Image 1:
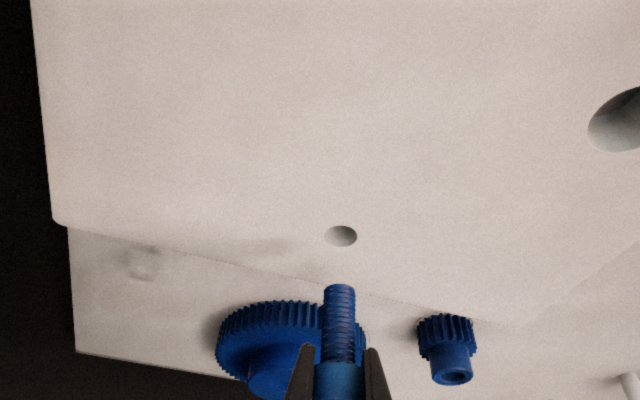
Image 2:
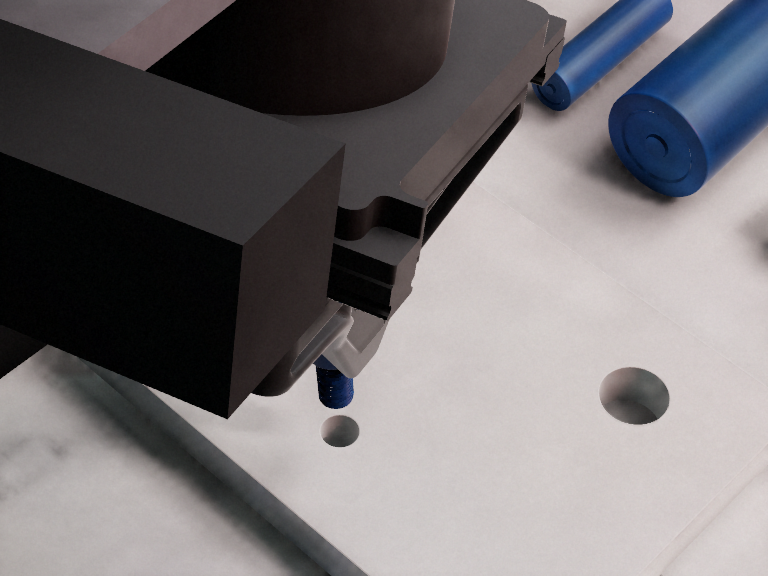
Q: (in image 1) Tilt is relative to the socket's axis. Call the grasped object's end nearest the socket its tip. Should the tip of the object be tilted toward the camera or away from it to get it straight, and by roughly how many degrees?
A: Away from the camera, 4.3°
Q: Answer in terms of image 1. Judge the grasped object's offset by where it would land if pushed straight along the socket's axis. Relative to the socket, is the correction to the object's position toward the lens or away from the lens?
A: Toward the lens
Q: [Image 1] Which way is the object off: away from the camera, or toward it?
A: away
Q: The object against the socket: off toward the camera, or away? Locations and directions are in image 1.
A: away
